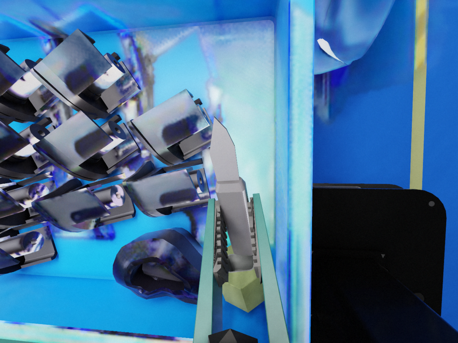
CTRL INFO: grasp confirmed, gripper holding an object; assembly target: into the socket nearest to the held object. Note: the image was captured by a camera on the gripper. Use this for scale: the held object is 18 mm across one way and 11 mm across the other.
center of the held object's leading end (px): [245, 250]
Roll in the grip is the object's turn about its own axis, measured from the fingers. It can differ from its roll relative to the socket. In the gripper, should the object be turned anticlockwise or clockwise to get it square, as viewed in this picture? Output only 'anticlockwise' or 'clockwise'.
anticlockwise
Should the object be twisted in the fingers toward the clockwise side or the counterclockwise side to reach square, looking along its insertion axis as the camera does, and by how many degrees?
the counterclockwise side, 6 degrees
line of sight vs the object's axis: 31 degrees
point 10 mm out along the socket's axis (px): [237, 254]
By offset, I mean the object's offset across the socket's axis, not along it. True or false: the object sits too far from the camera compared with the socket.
True
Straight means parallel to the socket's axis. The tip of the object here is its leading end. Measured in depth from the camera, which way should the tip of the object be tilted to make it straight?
Toward the camera
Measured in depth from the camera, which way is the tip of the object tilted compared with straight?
Away from the camera
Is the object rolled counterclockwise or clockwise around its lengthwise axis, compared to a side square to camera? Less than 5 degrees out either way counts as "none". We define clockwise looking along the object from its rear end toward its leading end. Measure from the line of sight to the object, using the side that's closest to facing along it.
clockwise
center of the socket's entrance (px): [239, 262]
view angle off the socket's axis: 35 degrees
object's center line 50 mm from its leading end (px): [235, 209]
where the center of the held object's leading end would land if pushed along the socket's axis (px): [246, 254]
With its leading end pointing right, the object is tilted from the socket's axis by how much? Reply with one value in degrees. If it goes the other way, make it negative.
-1
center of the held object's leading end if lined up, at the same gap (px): [238, 258]
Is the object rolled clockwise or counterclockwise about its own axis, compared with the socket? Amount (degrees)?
clockwise, 7 degrees
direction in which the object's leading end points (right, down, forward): [0.17, 0.77, 0.62]
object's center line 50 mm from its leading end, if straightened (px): [233, 204]
